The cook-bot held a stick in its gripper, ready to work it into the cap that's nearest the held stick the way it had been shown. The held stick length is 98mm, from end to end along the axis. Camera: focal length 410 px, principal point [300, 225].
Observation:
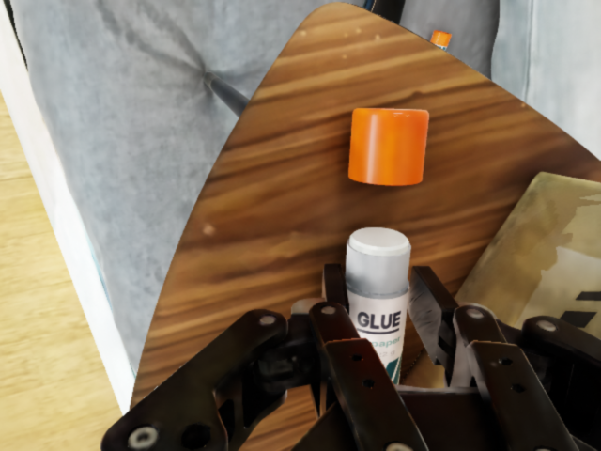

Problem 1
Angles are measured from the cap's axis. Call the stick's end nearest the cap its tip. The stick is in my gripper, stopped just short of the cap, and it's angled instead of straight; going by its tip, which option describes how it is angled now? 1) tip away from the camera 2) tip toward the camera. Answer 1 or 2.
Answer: 2
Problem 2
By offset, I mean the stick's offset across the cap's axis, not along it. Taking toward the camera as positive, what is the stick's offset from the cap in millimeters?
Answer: 3 mm
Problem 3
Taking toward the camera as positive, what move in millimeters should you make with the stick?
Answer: -3 mm
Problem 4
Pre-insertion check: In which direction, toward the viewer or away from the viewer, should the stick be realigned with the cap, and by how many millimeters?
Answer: Away from the viewer, 3 mm
